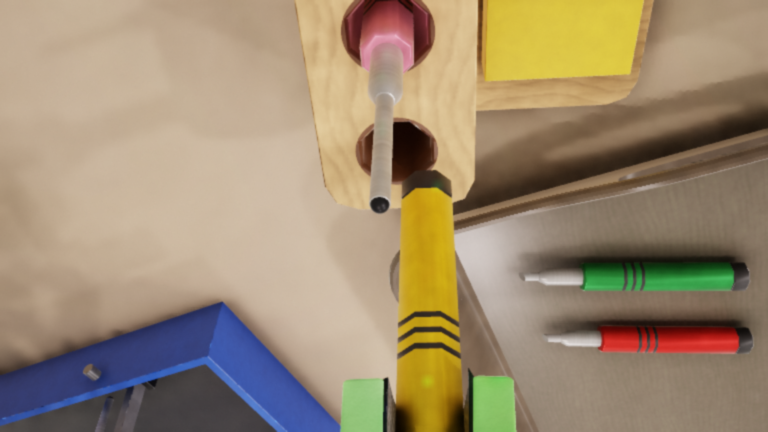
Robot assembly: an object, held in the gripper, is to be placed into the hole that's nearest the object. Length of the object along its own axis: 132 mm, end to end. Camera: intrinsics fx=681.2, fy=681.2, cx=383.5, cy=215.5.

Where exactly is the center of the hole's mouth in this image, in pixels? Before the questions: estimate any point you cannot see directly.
[396, 152]
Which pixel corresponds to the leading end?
[426, 186]
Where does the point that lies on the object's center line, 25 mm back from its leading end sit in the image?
[427, 254]
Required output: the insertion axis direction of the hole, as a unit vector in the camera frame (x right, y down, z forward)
[0.03, -0.66, 0.75]
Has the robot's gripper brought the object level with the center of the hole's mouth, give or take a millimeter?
No
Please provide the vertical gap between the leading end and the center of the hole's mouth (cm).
2.1 cm
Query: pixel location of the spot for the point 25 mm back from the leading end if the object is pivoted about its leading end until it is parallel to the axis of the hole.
[428, 252]
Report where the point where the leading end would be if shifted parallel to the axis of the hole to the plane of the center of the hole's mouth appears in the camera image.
[425, 141]
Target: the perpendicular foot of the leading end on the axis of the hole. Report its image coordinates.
[395, 198]
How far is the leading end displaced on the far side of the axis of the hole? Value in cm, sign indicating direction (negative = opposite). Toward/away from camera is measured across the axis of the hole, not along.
-0.4
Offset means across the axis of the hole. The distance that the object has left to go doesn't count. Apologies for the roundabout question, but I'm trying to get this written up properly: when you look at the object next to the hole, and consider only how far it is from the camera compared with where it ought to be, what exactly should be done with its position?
Move it farther from the camera
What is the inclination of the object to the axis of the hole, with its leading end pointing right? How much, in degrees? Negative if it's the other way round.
1
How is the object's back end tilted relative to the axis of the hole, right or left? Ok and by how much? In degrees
Left, 1 degree
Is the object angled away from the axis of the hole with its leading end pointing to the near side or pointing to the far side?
Near side
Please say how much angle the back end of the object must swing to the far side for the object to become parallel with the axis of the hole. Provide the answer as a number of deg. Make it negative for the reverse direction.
-2
